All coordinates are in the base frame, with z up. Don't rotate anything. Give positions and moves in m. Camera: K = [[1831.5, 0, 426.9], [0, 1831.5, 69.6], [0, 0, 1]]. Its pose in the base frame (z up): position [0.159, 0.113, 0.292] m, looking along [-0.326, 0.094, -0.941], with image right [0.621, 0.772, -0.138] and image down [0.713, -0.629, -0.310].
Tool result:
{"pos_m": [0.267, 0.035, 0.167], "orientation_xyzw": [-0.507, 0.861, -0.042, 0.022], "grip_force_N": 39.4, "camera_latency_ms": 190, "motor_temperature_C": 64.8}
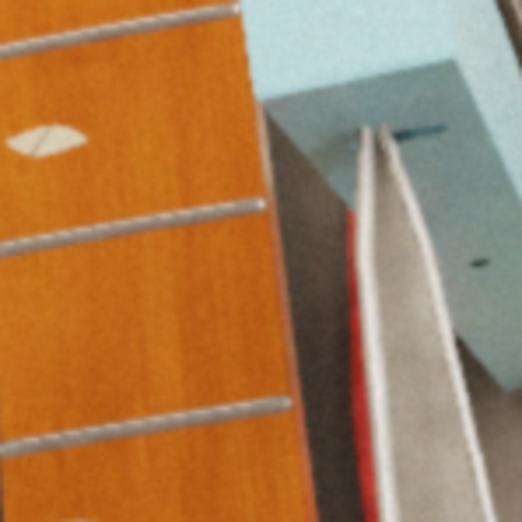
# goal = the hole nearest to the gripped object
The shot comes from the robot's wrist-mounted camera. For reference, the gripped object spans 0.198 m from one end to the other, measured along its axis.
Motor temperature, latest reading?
64.8 C
